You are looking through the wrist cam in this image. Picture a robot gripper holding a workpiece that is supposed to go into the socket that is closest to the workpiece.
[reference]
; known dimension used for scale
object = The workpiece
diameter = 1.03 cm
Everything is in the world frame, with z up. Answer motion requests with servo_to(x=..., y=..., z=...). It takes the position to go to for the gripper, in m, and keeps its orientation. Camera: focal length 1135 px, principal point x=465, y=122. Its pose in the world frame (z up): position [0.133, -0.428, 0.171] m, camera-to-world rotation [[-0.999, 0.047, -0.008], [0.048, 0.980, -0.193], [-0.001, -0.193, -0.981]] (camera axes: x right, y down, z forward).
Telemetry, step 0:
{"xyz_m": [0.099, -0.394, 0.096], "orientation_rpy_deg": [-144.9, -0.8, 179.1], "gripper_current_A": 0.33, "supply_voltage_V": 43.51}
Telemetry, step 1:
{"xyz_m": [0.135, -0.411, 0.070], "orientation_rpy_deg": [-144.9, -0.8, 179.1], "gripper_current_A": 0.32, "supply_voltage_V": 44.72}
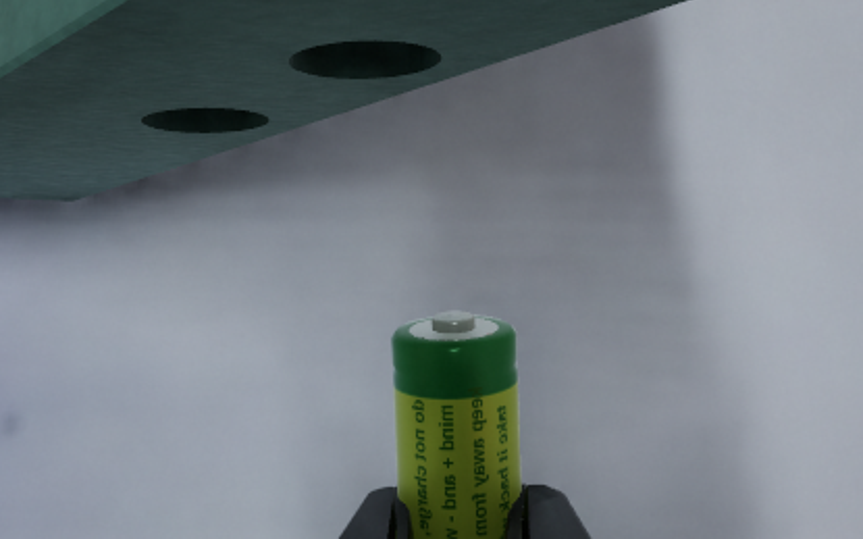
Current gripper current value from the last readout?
0.32 A
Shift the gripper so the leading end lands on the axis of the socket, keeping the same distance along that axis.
servo_to(x=0.142, y=-0.411, z=0.070)
